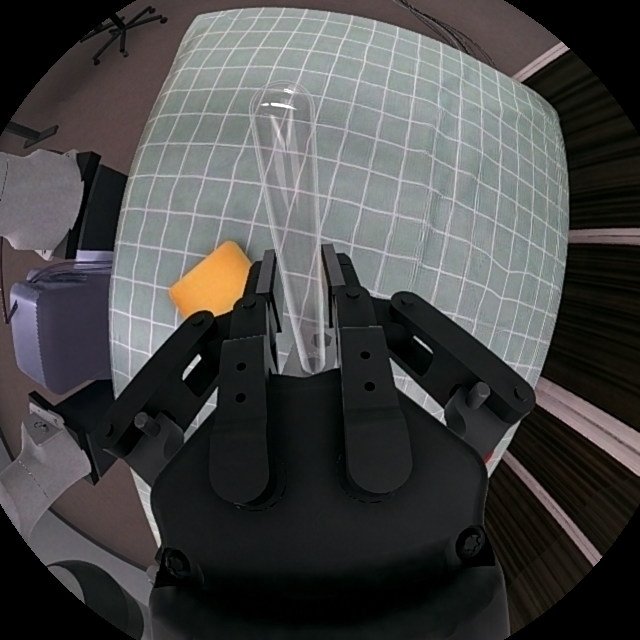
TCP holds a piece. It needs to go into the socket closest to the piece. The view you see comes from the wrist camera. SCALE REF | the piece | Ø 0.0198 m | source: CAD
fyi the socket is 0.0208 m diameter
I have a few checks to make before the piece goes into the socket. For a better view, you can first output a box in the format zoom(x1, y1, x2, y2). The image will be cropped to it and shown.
zoom(260, 290, 390, 420)
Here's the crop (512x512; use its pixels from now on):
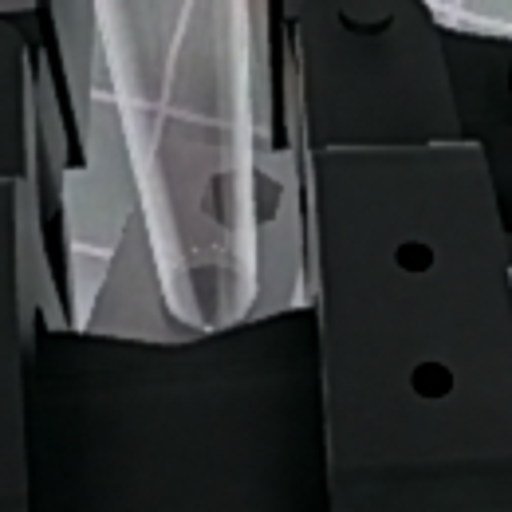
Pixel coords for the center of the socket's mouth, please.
(207, 303)
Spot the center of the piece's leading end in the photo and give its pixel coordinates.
(210, 287)
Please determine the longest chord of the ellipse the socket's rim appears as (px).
96 px
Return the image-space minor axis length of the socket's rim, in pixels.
78 px
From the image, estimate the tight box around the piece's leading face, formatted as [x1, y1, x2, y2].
[164, 246, 256, 330]
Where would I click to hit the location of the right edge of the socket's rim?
(254, 296)
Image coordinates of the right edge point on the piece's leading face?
(256, 280)
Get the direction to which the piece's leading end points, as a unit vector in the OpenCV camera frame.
[0.03, 0.54, 0.84]
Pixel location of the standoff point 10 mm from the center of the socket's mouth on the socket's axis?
(203, 276)
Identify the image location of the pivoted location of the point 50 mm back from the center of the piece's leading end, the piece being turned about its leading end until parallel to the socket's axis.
(185, 122)
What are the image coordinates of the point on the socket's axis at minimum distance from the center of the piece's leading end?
(205, 292)
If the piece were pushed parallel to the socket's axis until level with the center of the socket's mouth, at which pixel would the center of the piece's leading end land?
(212, 298)
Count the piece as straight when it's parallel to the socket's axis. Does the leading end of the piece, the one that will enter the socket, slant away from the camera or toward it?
away
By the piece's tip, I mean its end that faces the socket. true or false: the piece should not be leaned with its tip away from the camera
true
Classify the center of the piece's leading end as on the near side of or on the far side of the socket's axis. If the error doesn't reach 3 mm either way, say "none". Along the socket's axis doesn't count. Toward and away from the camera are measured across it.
none
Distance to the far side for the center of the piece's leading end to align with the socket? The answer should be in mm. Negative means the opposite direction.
-1.1
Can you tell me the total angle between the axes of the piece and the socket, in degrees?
13 degrees
